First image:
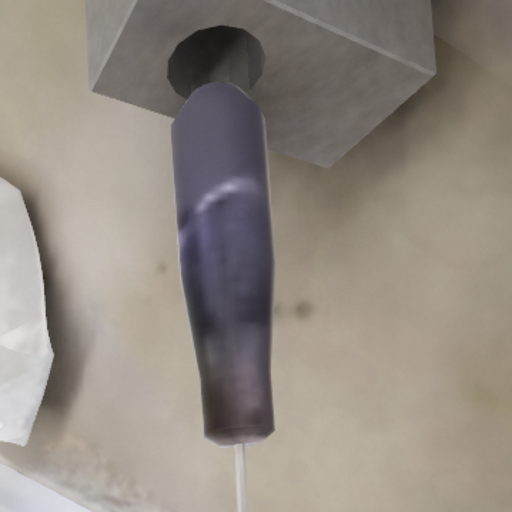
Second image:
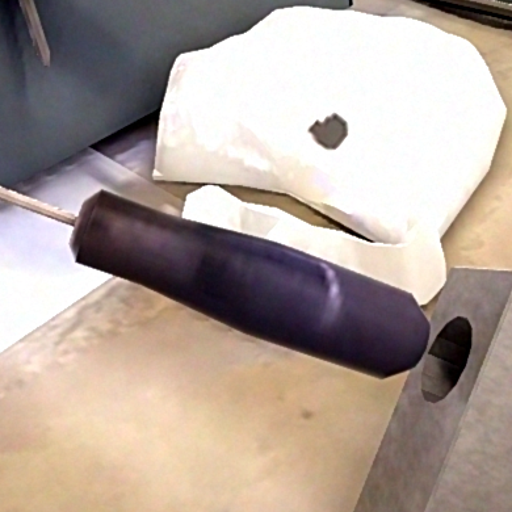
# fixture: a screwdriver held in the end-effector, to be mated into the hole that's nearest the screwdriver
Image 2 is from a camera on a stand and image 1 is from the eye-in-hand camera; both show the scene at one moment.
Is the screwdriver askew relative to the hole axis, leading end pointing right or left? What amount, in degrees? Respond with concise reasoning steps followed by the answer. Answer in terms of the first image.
Leading end at [215, 102]
50 mm back along its center line: [235, 399]
If it were straight, that would be at [230, 394]
The difference has a component of 4.7 px right
At about 6.13 px/mm, that's 4.7 / 6.13 = 0.8 mm
Its rear end leans asin(0.8 / 50) = 1° that way, so its leading end points left
So: Left, 1°
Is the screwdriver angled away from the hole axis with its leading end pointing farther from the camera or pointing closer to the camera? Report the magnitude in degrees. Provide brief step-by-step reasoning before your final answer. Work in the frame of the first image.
If it were straight, the screwdriver would be seen about 52° from end-on
It's seen about 56° from end-on
Its rear end leans 56 - 52 = 4° farther from the camera, so its leading end points closer to the camera
So: Closer, 4°
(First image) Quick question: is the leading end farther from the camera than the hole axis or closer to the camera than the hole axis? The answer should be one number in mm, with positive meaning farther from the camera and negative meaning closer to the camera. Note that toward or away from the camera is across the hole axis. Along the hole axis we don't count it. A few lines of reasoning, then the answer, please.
The first image: leading end at [215, 102], hole at [215, 68]
The second image: leading end at [417, 344], hole at [445, 359]
Let g be the gap along the axis, d the offset away from the first image's camera, and s the offset to the right in the first image
s ≈ -0.4 mm
In the first image it looks 4.6 mm out along the axis: 0.77 g + 0.64 d = 4.6
In the second image it looks -0.5 mm across the axis (down is positive): 0.59 d + 0.81 s = -0.5
Solving: g = 6.2 mm, d = -0.3 mm
So: -0.3
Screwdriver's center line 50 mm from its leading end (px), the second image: [128, 240]
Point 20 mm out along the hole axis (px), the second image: [345, 317]
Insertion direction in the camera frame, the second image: [0.85, 0.36, 0.39]
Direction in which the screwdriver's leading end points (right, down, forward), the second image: [0.88, 0.32, 0.36]
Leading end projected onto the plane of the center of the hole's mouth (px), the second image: [446, 356]
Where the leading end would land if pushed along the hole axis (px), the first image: [213, 67]
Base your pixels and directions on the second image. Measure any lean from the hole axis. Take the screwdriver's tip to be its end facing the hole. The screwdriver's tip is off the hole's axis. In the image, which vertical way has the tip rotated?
Up
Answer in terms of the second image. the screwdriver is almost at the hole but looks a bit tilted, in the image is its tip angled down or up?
its tip is angled up.
